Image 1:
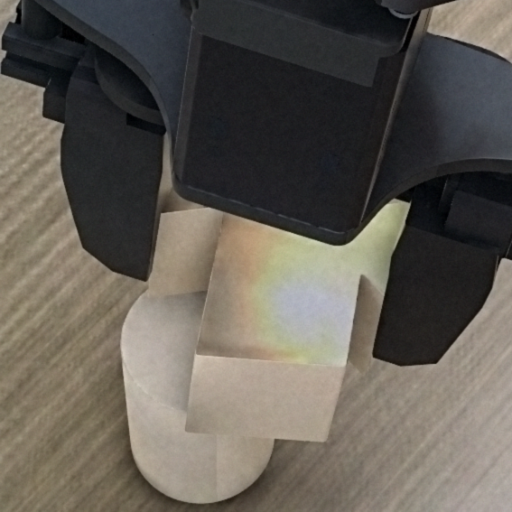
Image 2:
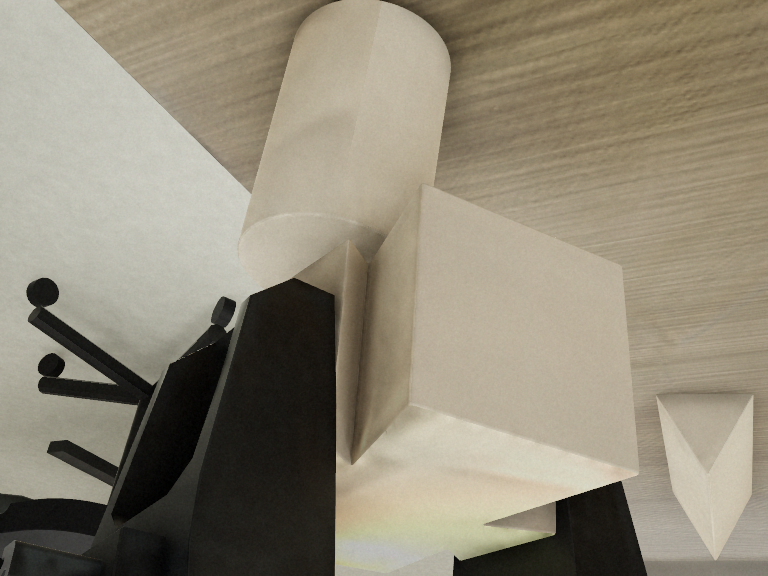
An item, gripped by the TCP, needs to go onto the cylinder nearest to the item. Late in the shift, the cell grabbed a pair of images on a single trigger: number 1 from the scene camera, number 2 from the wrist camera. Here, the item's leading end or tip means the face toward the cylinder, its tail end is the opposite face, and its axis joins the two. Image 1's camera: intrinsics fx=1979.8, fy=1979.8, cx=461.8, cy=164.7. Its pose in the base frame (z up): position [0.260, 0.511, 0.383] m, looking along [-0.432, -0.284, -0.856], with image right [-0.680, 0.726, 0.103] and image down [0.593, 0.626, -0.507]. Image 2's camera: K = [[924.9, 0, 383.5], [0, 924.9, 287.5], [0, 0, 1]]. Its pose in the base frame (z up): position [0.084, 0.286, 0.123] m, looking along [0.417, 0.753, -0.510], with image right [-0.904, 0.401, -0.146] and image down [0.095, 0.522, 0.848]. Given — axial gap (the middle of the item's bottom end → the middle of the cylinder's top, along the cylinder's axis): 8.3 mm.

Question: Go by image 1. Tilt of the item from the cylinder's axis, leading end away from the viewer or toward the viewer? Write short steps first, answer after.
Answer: Leading end at [274, 292]
20 mm back along its center line: [285, 236]
If it were straight, that would be at [276, 241]
The difference has a component of 4.3 px away from the viewer
At about 5.0 px/mm, that's 4.3 / 5.0 = 0.9 mm
Its tail end leans asin(0.9 / 20) = 3° that way, so its leading end points toward the viewer
So: Toward
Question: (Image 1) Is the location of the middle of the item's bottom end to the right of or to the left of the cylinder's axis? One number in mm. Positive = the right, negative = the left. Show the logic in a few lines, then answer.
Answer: Leading end at [274, 292], cylinder at [200, 339]
Gap along the axis ≈ 8.3 mm
Pushed straight on, it lands at [273, 312]
Its miss has a component of 72.8 px to the right
Scale that way ≈ 5.38 px/mm
Offset = 72.8 / 5.38 = 13.5 mm
So: +13.5
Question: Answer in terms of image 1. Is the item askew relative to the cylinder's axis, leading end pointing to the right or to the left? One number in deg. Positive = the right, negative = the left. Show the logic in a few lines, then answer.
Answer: Leading end at [274, 292]
20 mm back along its center line: [285, 236]
If it were straight, that would be at [276, 241]
The difference has a component of 8.2 px to the right
At about 5.7 px/mm, that's 8.2 / 5.7 = 1.4 mm
Its tail end leans asin(1.4 / 20) = 4° that way, so its leading end points to the left
So: -4
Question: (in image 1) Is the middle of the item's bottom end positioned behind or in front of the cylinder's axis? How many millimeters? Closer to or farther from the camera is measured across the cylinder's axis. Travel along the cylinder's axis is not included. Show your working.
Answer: Image 1: leading end at [274, 292], cylinder at [200, 339]
Image 2: leading end at [412, 324], cylinder at [327, 269]
Let g be the gap along the axis, d the offset away from image 1's camera, and s the offset to the right in image 1
s ≈ 13.5 mm
In image 1 it looks 8.2 mm out along the axis: 0.43 g + 0.9 d - 0.04 s = 8.2
In image 2 it looks 5.5 mm out along the axis: 0.86 g - 0.51 d + 0.1 s = 5.5
Solving: g = 8.2 mm, d = 5.8 mm
So: 5.8 mm behind
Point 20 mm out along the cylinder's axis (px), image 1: [199, 290]
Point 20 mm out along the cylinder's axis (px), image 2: [303, 382]
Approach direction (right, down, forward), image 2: [0.15, -0.85, 0.51]
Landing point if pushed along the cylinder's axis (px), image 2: [419, 278]
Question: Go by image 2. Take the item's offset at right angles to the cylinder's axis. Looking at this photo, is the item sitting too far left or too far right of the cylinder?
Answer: It's sitting too far right.
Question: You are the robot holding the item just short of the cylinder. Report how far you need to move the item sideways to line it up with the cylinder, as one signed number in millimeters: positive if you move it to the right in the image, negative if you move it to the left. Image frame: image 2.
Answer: -14.5 mm
